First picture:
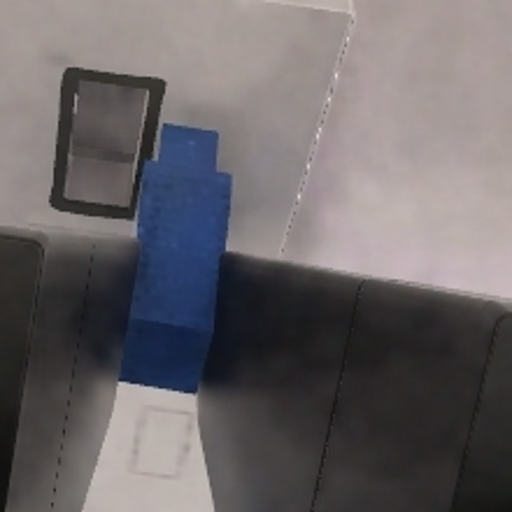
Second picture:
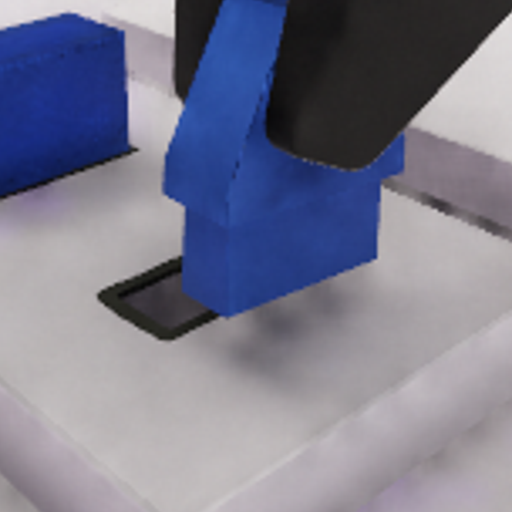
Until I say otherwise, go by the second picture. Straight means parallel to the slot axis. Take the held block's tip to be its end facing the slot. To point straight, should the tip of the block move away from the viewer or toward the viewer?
away
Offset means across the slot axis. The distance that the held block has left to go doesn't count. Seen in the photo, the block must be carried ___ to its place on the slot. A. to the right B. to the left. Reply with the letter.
B
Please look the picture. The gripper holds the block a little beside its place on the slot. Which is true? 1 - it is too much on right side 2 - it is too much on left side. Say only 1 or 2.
1
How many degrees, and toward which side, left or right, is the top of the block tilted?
3 degrees, right
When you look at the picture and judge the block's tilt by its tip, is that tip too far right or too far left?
The tip is too far left.
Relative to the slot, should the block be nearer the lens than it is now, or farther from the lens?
Farther
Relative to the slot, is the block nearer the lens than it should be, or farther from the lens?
Nearer
